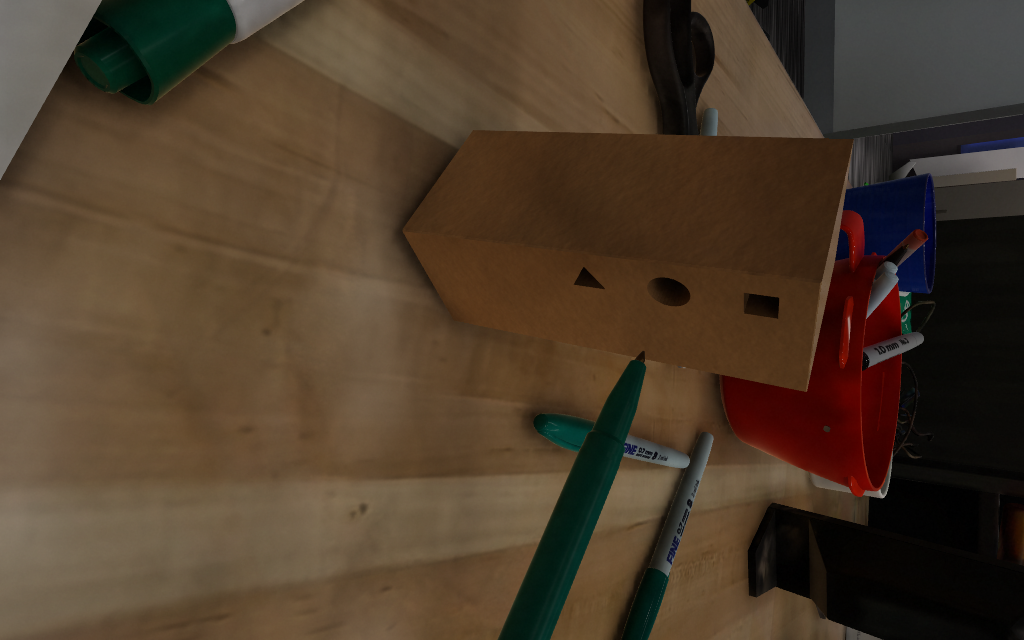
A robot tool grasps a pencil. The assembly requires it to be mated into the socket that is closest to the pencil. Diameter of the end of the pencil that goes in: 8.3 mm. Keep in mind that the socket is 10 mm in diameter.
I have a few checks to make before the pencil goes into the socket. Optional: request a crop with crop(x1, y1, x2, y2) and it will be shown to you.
crop(520, 190, 810, 480)
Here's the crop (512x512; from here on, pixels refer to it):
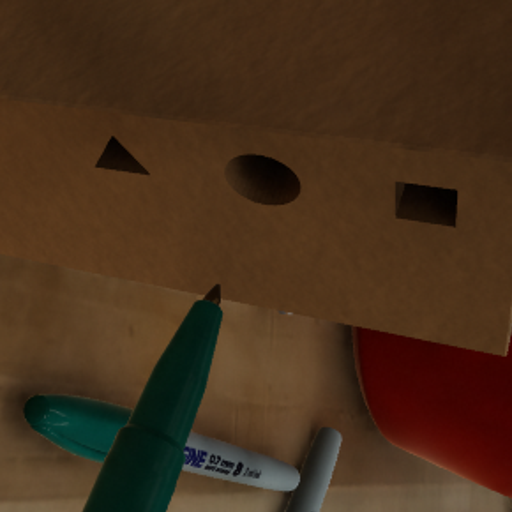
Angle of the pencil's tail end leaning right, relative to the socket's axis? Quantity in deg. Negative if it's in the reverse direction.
-1
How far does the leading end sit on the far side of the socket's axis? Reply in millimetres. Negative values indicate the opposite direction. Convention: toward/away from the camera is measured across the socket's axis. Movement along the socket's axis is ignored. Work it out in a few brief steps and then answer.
Leading end at (218, 285), socket at (262, 180)
Gap along the axis ≈ 18.6 mm
Pushed straight in, it lands at (262, 169)
Its miss has a component of 10.4 px closer to the camera
Scale that way ≈ 4.74 px/mm
Offset = 10.4 / 4.74 = 2.2 mm
Answer: -2.2
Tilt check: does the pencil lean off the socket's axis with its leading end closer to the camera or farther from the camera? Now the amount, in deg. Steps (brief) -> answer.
Leading end at (218, 285)
20 mm back along its center line: (156, 432)
If it were straight, that would be at (163, 428)
The difference has a component of 7.9 px farther from the camera
At about 3.54 px/mm, that's 7.9 / 3.54 = 2.2 mm
Its tail end leans asin(2.2 / 20) = 6° that way, so its leading end points closer to the camera
Answer: 6° closer
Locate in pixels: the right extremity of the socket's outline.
(299, 193)
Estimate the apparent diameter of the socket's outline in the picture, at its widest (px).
79
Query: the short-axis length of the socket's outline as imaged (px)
47
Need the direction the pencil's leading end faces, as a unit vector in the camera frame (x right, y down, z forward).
[0.43, -0.82, 0.38]
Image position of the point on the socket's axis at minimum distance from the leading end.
(218, 295)
